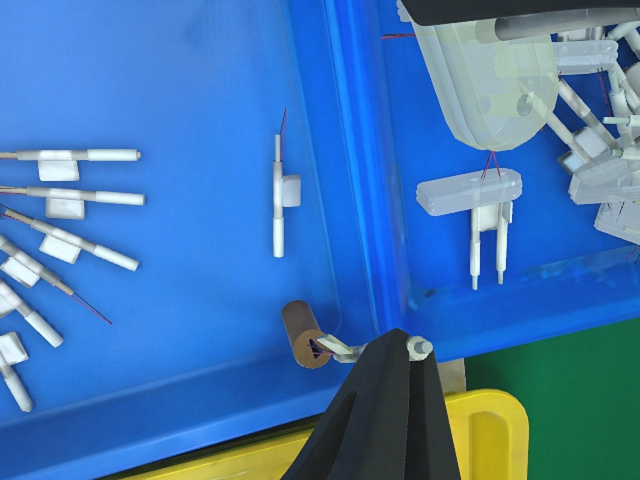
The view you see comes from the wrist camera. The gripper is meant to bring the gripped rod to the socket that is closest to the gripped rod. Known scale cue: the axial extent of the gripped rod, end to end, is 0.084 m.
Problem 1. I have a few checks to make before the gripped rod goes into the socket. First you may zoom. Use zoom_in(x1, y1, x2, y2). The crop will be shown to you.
zoom_in(270, 290, 370, 390)
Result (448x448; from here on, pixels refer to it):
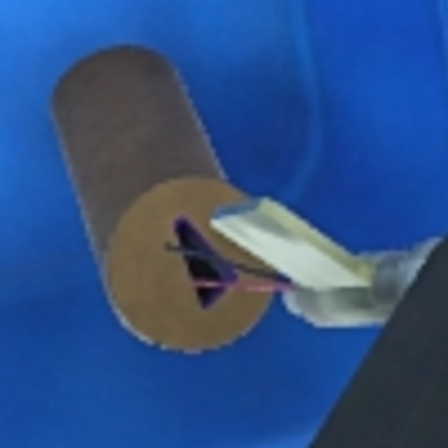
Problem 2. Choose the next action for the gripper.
Swing the gripped rod's back end 12° to the left, pivoting on its leading end. Shift the gripped rod 3 mm to the right and 1 mm toward the top of the picture. Then slide it straight in.
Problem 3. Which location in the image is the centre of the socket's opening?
[193, 262]
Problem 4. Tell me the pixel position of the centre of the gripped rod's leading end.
[178, 265]
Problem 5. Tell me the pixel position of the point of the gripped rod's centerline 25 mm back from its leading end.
[273, 249]
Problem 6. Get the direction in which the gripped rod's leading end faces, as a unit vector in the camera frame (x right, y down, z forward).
[-0.28, 0.26, 0.92]
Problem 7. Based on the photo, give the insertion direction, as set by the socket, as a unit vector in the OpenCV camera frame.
[-0.07, 0.25, 0.96]
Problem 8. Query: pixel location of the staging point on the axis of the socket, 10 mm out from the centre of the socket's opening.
[200, 259]
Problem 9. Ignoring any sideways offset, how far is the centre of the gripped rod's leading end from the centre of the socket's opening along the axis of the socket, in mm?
Can't tell exactly when looking along the axis: probably 23 to 44 mm. A side view would settle it.
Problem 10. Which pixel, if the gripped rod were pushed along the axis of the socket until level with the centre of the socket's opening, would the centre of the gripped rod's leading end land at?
[163, 273]
